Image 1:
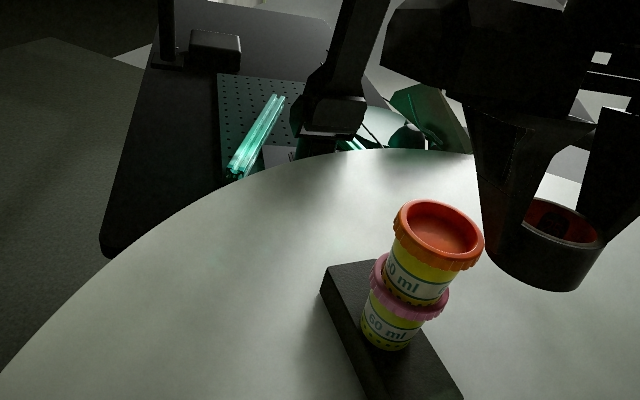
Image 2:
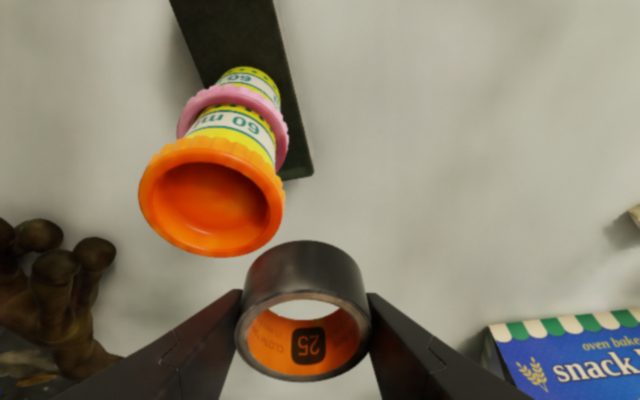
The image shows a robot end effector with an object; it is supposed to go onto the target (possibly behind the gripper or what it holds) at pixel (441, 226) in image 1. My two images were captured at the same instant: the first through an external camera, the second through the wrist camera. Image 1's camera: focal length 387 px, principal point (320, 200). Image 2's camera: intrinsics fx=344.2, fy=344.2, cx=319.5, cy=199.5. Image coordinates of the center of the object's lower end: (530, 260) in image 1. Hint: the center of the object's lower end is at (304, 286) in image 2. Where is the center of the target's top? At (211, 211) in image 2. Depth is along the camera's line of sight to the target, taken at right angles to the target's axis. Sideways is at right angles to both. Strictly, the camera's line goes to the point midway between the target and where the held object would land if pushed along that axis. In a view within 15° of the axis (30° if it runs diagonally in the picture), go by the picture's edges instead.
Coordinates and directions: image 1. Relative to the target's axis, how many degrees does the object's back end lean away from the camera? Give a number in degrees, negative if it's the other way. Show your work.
If it were straight, the object would be seen about 57° from end-on
It's seen about 62° from end-on
Its back end leans 62 - 57 = 5° farther from the camera, so its leading end points closer to the camera
So: 5
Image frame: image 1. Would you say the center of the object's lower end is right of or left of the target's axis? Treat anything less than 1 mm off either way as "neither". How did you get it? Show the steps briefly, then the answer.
Leading end at (530, 260), target at (441, 226)
Gap along the axis ≈ 8.2 mm
Pushed straight on, it lands at (521, 271)
Its miss has a component of 91.5 px right
Scale that way ≈ 2.01 px/mm
Offset = 91.5 / 2.01 = 45.5 mm
So: Right
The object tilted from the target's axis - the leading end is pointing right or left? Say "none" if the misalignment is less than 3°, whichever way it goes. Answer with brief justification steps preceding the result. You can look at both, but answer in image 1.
Leading end at (530, 260)
20 mm back along its center line: (548, 228)
If it were straight, that would be at (552, 232)
The difference has a component of 5.9 px left
At about 2.37 px/mm, that's 5.9 / 2.37 = 2.5 mm
Its back end leans asin(2.5 / 20) = 7° that way, so its leading end points right
So: Right
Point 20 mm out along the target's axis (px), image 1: (456, 198)
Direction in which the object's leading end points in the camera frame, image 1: [-0.17, 0.86, 0.49]
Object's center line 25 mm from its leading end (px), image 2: (302, 339)
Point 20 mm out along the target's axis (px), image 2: (197, 253)
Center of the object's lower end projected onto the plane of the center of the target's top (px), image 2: (304, 270)
